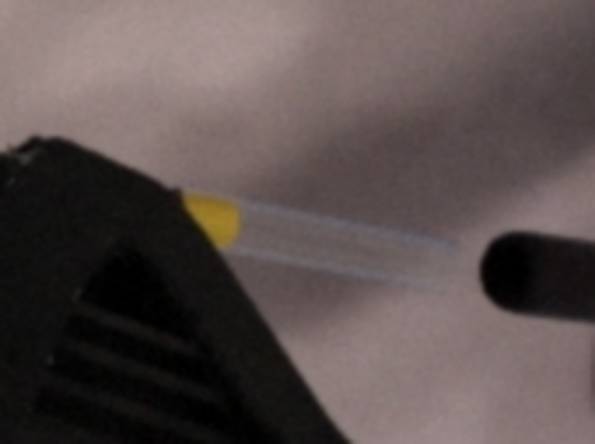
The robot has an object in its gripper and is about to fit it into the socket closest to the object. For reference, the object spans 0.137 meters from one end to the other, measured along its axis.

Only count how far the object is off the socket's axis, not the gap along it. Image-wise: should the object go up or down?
Up
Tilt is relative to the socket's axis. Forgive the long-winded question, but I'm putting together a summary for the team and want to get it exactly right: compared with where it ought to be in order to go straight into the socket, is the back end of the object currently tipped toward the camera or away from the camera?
Away
